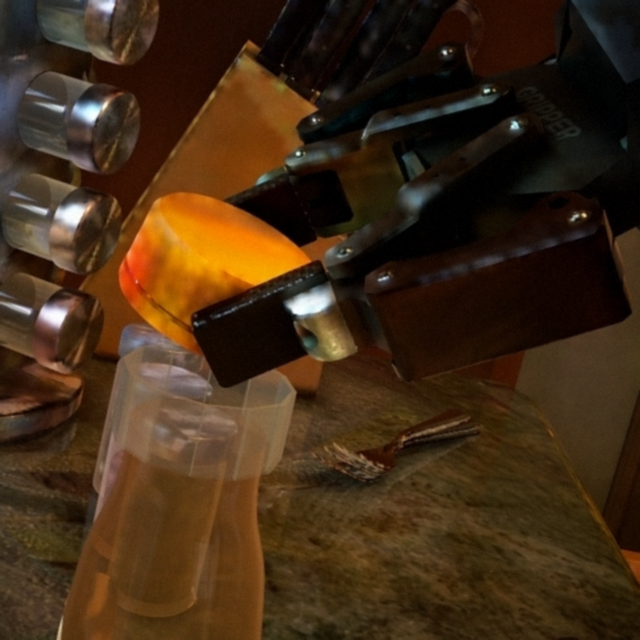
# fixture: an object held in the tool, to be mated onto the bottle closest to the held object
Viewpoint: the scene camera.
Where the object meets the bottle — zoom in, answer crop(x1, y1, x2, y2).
crop(30, 200, 420, 590)
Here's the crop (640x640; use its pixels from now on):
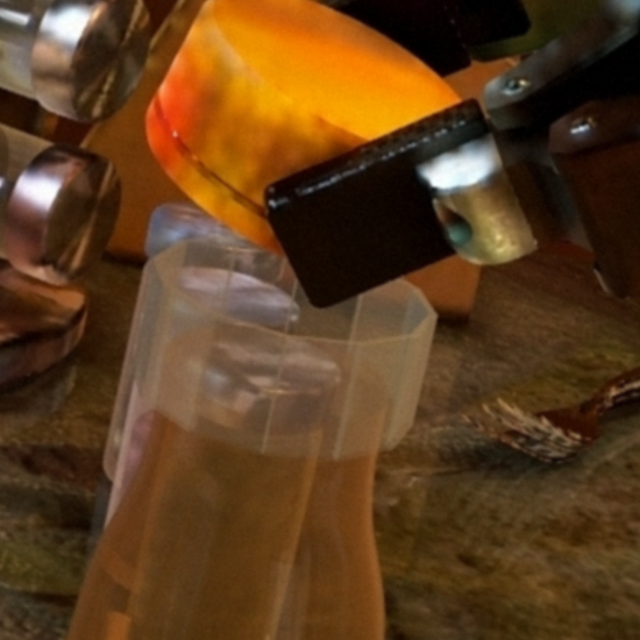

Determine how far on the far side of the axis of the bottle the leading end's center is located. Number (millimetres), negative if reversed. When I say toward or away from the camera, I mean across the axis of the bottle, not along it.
10.8

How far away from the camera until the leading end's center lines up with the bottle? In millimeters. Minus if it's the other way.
-10.8

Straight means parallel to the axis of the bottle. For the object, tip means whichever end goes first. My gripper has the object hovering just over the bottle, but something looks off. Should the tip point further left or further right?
Further right.

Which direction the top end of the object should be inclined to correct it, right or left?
It should be inclined to the left.

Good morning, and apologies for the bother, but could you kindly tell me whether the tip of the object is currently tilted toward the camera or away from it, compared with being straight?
Away

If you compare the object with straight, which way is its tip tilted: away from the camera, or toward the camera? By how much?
Away from the camera, 6 degrees

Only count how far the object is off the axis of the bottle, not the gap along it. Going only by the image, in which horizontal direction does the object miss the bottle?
Leftward

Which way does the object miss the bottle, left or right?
left

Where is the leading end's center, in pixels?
[284, 186]

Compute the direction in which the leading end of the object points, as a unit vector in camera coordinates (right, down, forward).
[-0.47, 0.81, 0.35]

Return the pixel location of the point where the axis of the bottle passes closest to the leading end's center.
[311, 212]

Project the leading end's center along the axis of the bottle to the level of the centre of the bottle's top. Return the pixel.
[269, 260]

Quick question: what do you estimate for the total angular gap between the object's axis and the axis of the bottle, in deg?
17°
